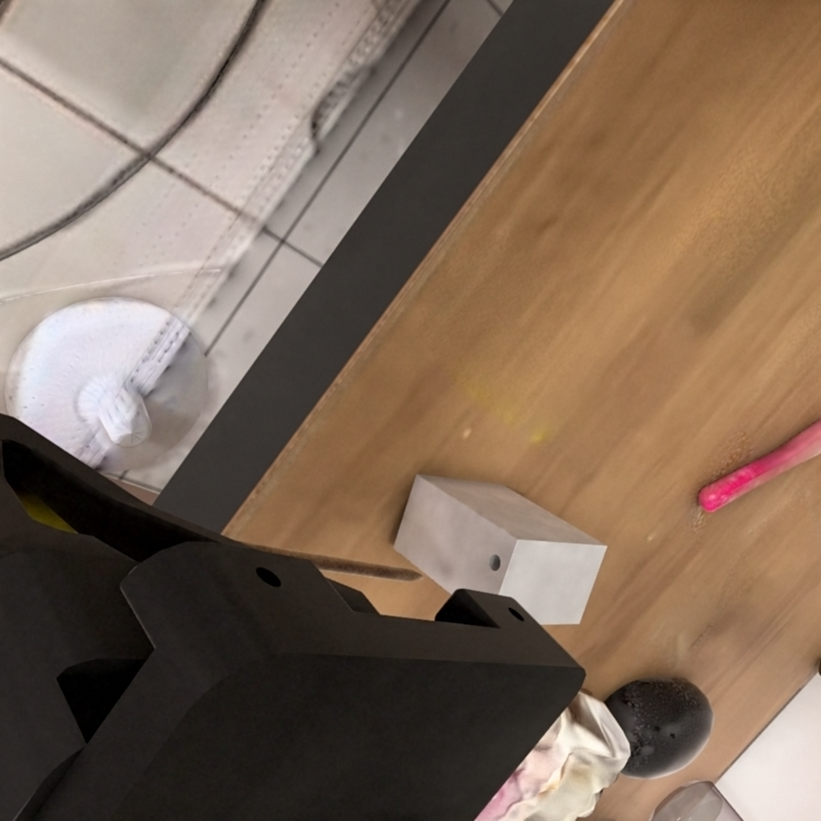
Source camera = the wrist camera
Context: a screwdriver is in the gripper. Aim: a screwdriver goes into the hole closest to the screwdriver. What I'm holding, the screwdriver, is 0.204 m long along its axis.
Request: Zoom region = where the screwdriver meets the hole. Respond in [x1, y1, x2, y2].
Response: [330, 480, 520, 670]
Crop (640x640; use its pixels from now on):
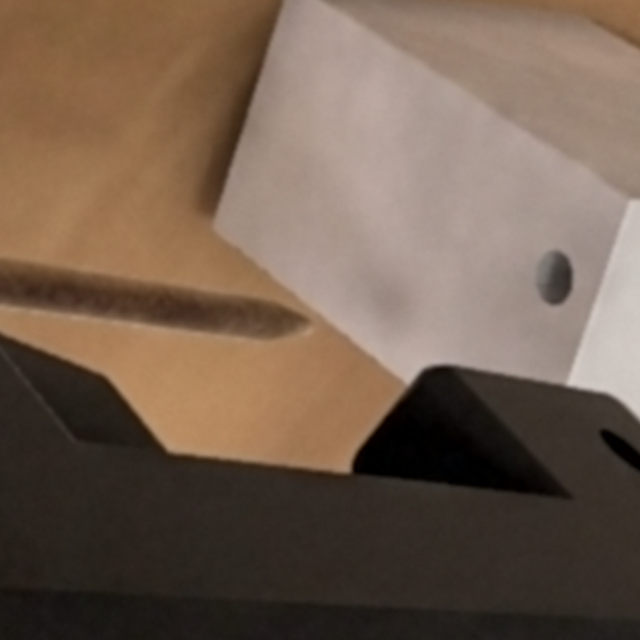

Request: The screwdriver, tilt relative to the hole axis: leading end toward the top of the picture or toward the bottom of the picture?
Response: down

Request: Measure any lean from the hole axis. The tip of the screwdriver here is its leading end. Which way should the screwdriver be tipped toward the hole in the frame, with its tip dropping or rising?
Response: rising

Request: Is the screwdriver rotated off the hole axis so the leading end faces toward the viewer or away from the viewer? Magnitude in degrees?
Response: away, 20°

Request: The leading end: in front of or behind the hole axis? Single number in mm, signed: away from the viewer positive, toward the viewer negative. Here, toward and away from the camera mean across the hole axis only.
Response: 9.2

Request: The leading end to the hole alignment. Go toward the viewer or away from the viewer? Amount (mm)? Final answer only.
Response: toward, 9.2 mm
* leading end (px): [307, 325]
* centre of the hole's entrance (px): [554, 277]
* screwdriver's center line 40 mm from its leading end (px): [66, 287]
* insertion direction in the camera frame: [0.78, 0.14, 0.61]
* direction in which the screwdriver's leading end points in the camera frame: [0.52, 0.24, 0.82]
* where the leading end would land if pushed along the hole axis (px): [489, 331]
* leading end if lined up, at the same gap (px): [371, 269]
